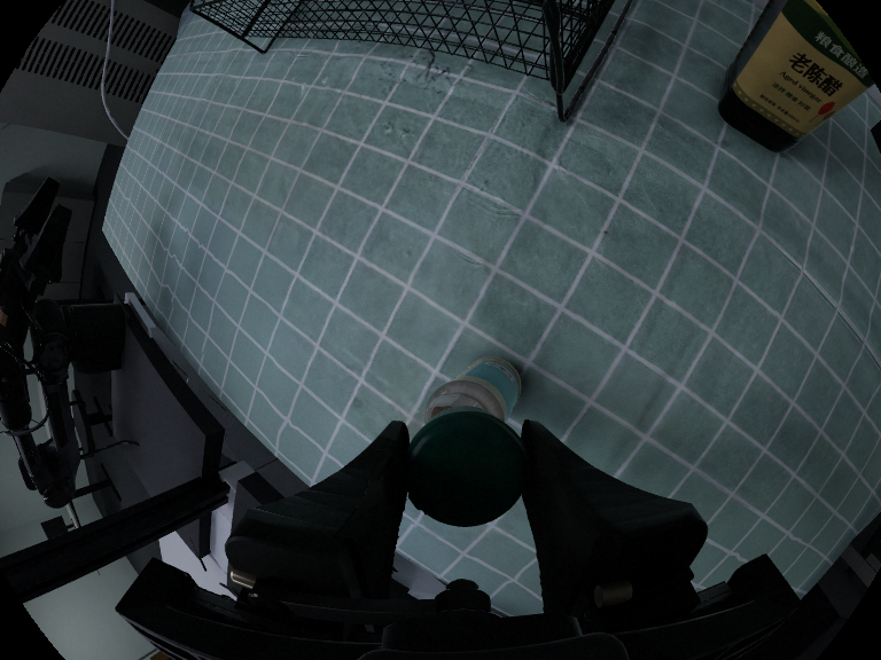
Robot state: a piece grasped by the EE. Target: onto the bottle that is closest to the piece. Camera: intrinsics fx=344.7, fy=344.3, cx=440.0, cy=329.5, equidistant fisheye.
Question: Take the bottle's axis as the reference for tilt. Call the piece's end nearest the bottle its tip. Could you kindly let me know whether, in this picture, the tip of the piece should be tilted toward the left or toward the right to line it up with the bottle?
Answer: The tip should be tilted toward the right.

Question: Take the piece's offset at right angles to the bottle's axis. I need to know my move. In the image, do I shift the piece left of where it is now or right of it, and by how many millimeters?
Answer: Left of it, 9.4 mm

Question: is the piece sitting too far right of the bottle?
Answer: yes

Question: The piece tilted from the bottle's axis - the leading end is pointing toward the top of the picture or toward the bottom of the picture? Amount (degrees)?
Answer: down, 6°

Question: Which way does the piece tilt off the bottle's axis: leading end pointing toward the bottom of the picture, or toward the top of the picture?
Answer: down

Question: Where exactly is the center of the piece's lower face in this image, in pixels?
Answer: (464, 451)

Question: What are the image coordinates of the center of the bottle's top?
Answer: (445, 441)

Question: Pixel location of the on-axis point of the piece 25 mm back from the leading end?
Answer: (464, 479)

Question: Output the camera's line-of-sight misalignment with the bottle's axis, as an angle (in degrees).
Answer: 29°

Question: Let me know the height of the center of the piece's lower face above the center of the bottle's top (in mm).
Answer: 8.1 mm

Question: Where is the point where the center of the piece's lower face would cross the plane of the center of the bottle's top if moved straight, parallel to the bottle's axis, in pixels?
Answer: (470, 442)

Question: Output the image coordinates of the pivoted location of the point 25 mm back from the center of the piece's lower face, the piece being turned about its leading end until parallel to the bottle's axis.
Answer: (441, 485)

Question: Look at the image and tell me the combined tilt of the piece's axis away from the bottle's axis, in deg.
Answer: 16°
